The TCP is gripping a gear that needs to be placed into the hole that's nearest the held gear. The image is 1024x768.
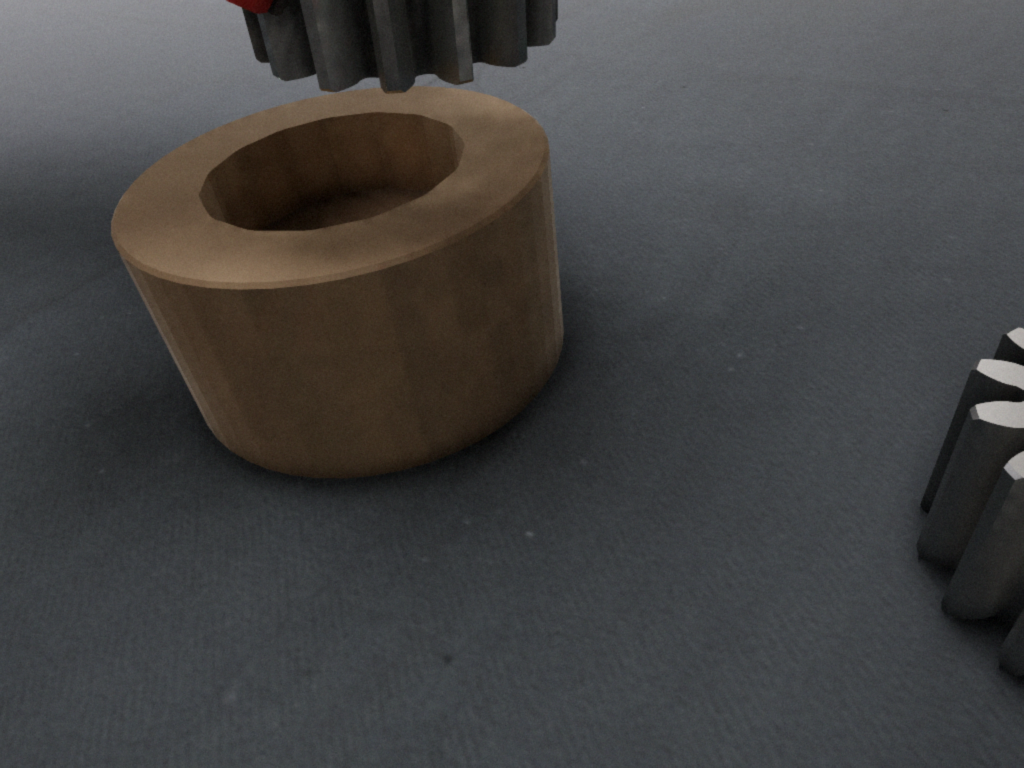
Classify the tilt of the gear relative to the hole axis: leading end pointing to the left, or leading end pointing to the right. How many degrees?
3 degrees left

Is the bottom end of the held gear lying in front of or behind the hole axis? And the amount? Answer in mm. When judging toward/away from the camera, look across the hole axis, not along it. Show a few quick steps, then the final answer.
Leading end at (408, 35), hole at (333, 164)
Gap along the axis ≈ 19.7 mm
Pushed straight in, it lands at (433, 166)
Its miss has a component of 21.2 px toward the viewer
Scale that way ≈ 2.54 px/mm
Offset = 21.2 / 2.54 = 8.3 mm
Final answer: 8.3 mm in front

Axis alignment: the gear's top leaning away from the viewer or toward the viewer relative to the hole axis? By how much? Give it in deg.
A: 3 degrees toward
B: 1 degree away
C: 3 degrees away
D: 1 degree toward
A

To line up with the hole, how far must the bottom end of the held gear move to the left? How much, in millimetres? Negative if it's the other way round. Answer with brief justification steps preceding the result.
Leading end at (408, 35), hole at (333, 164)
Gap along the axis ≈ 19.7 mm
Pushed straight in, it lands at (433, 166)
Its miss has a component of 96.7 px to the right
Scale that way ≈ 6.24 px/mm
Offset = 96.7 / 6.24 = 15.5 mm
Final answer: 15.5

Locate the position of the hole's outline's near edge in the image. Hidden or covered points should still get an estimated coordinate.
(340, 225)

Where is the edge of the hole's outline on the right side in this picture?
(462, 138)

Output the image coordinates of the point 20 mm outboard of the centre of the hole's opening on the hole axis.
(297, 36)

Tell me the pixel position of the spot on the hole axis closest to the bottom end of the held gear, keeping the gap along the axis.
(298, 38)
